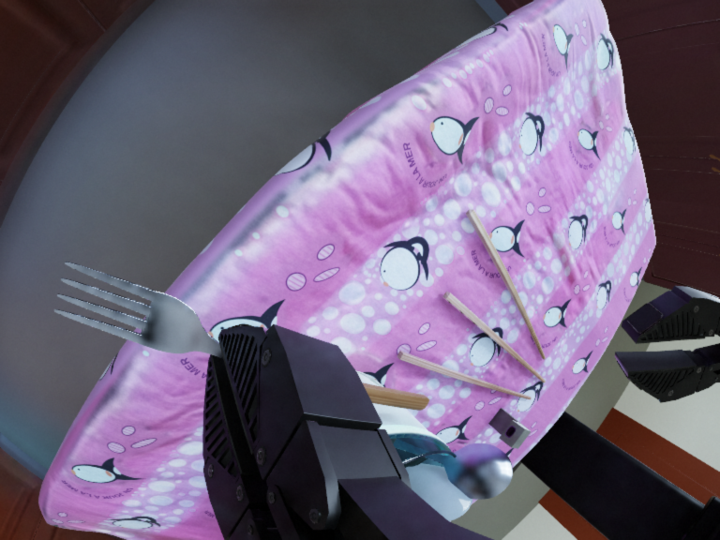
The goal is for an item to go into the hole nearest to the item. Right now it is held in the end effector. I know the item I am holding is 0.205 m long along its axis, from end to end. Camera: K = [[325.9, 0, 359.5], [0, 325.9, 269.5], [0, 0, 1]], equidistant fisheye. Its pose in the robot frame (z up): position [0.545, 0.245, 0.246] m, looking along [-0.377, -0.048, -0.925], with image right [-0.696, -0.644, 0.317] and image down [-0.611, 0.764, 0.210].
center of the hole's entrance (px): (510, 431)
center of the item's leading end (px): (425, 403)
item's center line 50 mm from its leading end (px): (368, 392)
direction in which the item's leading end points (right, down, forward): [0.75, 0.39, 0.54]
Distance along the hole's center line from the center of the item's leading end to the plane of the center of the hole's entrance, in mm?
Can't tell exactly at this size: about 190 to 231 mm. A closer look would settle it.
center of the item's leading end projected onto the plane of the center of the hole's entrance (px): (512, 431)
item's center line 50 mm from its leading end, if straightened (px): (377, 385)
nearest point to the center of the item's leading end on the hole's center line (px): (422, 403)
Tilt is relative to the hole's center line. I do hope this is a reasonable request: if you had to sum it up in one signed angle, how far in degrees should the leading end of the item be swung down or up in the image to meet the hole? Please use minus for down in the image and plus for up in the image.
-6°
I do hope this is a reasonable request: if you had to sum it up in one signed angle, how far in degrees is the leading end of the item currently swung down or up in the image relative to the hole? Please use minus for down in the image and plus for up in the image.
+6°
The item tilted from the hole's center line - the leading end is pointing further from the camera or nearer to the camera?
nearer
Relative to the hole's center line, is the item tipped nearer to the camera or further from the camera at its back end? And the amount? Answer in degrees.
further, 5°
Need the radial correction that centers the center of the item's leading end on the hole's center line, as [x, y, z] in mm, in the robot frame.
[0.3, 1.3, -1.8]
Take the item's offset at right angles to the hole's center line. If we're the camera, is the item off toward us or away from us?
toward us
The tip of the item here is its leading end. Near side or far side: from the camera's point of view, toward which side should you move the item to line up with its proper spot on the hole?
Far side
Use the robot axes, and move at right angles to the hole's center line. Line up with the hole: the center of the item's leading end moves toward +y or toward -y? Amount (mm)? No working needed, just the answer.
+y, 1.3 mm
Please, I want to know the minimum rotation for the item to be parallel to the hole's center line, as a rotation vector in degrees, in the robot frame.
[2, -2, -8]
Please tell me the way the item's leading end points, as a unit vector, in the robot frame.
[-0.96, -0.21, -0.18]
